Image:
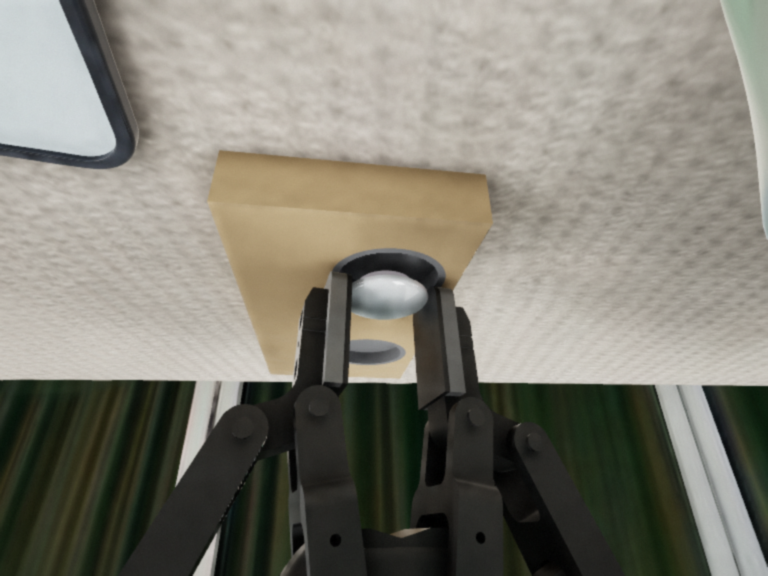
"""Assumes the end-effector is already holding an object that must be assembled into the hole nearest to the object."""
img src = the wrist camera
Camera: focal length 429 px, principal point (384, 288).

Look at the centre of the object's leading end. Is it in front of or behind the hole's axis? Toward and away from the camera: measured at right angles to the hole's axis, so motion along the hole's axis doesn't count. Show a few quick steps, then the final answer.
Leading end at (384, 284), hole at (388, 279)
Gap along the axis ≈ 0.5 mm
Pushed straight in, it lands at (384, 283)
Its miss has a component of 4.4 px away from the viewer
Scale that way ≈ 1.37 px/mm
Offset = 4.4 / 1.37 = 3.2 mm
So: behind

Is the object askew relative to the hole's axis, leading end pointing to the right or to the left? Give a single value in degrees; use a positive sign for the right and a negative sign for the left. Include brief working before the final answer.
Leading end at (384, 284)
10 mm back along its center line: (385, 310)
If it were straight, that would be at (384, 310)
The difference has a component of 0.5 px to the right
At about 2.95 px/mm, that's 0.5 / 2.95 = 0.2 mm
Its rear end leans asin(0.2 / 10) = 1° that way, so its leading end points to the left
So: -1

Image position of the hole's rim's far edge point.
(388, 301)

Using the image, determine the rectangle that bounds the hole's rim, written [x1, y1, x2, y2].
[338, 252, 438, 301]

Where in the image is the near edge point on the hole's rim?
(388, 252)

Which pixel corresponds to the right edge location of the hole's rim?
(438, 279)

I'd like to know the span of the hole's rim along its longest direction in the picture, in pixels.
100

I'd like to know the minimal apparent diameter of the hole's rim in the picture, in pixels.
48

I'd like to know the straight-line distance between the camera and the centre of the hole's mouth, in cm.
14.8 cm

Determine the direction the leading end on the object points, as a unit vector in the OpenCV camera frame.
[-0.02, -0.87, 0.49]

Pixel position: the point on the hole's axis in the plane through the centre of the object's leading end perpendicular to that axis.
(388, 280)
